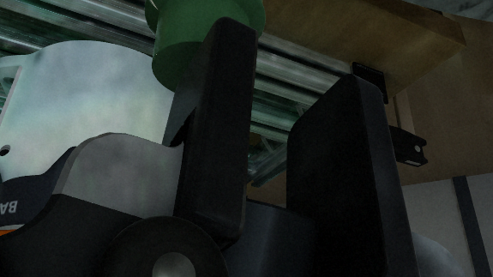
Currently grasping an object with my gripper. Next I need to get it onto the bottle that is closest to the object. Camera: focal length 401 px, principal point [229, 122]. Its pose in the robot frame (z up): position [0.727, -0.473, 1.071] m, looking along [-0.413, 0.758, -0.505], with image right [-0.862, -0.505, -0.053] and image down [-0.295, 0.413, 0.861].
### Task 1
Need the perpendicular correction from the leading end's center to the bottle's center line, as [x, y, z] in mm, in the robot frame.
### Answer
[8.5, 9.0, 0.0]
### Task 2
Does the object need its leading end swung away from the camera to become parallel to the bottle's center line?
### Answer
Yes
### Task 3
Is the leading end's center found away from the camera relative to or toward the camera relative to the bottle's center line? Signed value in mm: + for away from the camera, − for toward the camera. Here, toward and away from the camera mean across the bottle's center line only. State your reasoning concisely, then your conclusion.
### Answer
Leading end at [251, 210], bottle at [198, 73]
Gap along the axis ≈ 30.6 mm
Pushed straight on, it lands at [255, 65]
Its miss has a component of 12.2 px toward the camera
Scale that way ≈ 2.97 px/mm
Offset = 12.2 / 2.97 = 4.1 mm
So: -4.1
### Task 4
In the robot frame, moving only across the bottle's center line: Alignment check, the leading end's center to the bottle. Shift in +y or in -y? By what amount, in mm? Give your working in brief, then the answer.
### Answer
Move right ≈ -11.7 mm, along [-0.89, -0.46, 0.00]
Move away from the camera ≈ 4.1 mm, along [-0.46, 0.89, 0.00]
y: -11.7 × -0.46 + 4.1 × 0.89 = 9.0 mm
So: +y, 9.0 mm
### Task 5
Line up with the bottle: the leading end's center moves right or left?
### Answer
Left
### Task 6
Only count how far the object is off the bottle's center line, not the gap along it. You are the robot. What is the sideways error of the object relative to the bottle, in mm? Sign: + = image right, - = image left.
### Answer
+11.7 mm
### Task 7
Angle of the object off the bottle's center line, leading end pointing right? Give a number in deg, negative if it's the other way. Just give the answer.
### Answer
+10
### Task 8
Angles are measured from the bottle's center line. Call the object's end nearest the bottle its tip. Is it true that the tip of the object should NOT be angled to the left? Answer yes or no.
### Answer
no
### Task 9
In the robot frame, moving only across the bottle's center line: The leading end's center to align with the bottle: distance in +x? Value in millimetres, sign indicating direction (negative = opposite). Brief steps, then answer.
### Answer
Move right ≈ -11.7 mm, along [-0.89, -0.46, 0.00]
Move away from the camera ≈ 4.1 mm, along [-0.46, 0.89, 0.00]
x: -11.7 × -0.89 + 4.1 × -0.46 = 8.5 mm
So: +8.5
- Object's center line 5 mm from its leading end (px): [245, 241]
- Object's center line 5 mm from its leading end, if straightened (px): [250, 241]
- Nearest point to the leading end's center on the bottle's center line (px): [182, 213]
